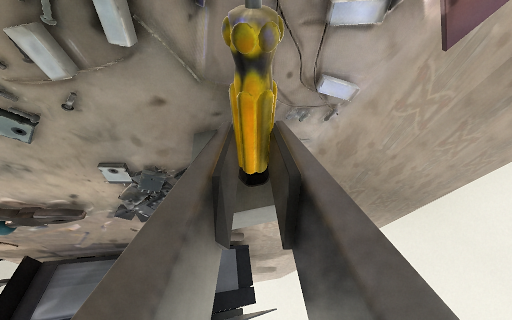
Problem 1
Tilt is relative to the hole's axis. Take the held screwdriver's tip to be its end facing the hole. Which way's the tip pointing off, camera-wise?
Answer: Away from the camera.

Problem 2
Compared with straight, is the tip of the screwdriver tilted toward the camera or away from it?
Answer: The tip is tilted 1.5° away from the camera.

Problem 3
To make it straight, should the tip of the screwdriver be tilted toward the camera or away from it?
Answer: The tip should be tilted 1.5° toward the camera.

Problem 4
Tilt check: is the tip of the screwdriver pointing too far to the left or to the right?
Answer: left

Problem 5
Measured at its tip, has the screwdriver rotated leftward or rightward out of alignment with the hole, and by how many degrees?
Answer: Leftward, 6.4°

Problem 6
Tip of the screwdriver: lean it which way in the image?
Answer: Right

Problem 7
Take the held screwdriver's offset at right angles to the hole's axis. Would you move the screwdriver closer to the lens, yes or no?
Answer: No

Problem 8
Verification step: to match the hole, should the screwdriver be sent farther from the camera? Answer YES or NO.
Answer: YES

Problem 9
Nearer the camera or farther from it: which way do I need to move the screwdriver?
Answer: Farther from it.
